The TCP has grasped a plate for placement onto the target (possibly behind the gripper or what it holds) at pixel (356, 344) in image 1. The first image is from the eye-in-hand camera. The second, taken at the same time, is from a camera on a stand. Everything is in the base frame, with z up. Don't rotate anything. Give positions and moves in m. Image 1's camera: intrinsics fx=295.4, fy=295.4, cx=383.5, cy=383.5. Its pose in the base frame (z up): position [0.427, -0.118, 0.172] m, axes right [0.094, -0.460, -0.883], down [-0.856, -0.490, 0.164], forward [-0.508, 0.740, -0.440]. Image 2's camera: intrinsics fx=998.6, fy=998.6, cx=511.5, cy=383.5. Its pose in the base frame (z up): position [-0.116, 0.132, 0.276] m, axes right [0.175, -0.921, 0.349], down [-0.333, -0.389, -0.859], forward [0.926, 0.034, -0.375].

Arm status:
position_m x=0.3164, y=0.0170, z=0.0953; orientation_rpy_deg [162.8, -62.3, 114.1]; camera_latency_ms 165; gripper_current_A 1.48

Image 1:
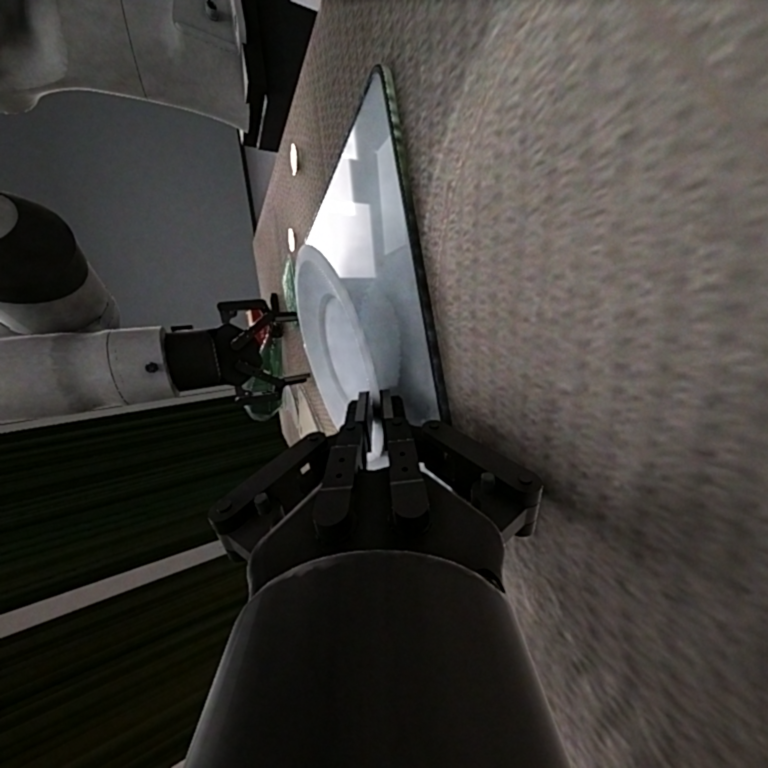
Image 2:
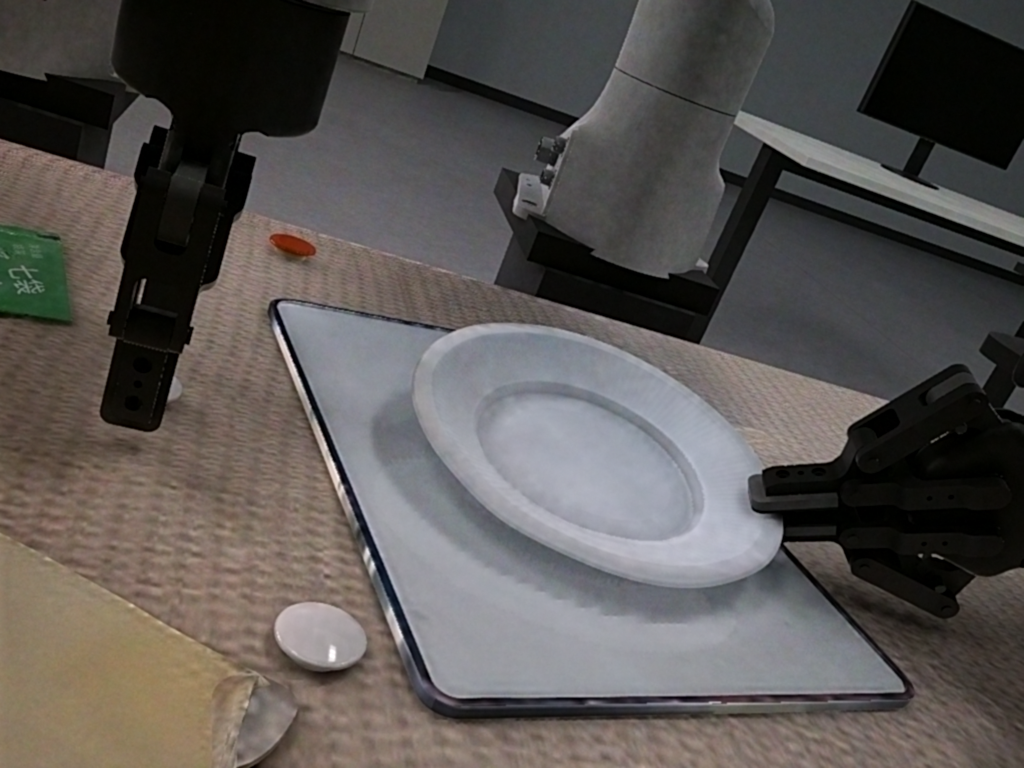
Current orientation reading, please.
[162.8, -62.3, 114.1]
